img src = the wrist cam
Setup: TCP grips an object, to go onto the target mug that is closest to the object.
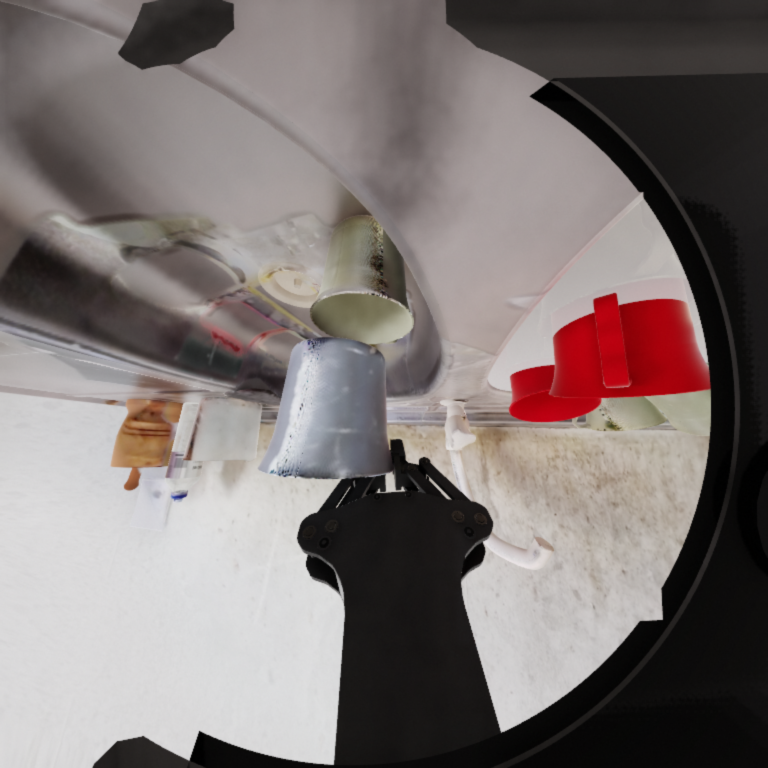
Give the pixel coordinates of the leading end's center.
(340, 351)
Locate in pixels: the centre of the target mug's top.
(362, 323)
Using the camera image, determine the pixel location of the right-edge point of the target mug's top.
(412, 329)
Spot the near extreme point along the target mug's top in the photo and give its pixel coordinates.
(367, 292)
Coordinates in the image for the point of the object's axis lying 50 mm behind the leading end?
(335, 416)
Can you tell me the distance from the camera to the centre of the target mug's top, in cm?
20.7 cm
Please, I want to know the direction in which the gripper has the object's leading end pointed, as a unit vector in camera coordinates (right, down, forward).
[0.03, -0.98, 0.21]
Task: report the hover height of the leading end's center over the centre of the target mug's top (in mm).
32.5 mm
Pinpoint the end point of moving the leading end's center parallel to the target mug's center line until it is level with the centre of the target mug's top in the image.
(343, 314)
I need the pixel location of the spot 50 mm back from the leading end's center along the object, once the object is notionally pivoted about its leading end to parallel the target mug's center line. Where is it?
(335, 416)
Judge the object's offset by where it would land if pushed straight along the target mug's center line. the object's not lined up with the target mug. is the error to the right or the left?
to the left
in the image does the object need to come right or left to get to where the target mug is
right
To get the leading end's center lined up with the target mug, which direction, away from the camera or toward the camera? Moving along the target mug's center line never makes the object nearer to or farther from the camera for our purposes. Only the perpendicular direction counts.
away
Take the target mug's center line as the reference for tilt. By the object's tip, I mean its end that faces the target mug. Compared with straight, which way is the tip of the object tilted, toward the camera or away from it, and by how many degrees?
Toward the camera, 2°
